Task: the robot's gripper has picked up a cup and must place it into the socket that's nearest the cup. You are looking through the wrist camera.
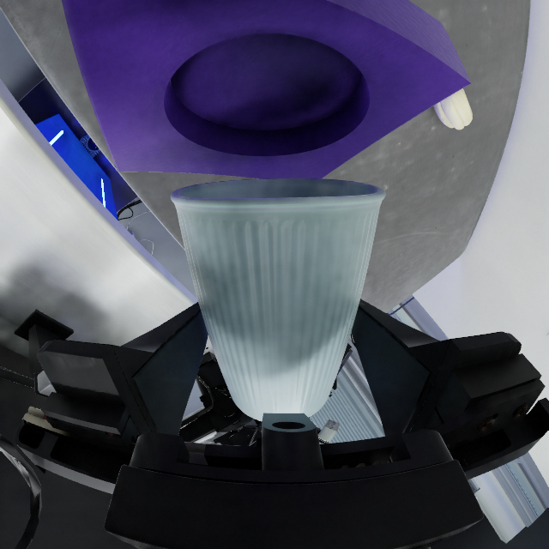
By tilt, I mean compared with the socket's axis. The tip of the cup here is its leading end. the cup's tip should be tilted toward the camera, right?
no
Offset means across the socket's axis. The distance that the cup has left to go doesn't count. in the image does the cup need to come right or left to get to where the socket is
left
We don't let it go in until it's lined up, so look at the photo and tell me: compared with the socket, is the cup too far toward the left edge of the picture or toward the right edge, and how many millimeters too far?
Toward the right edge, 4 mm
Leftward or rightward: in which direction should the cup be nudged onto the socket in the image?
Leftward
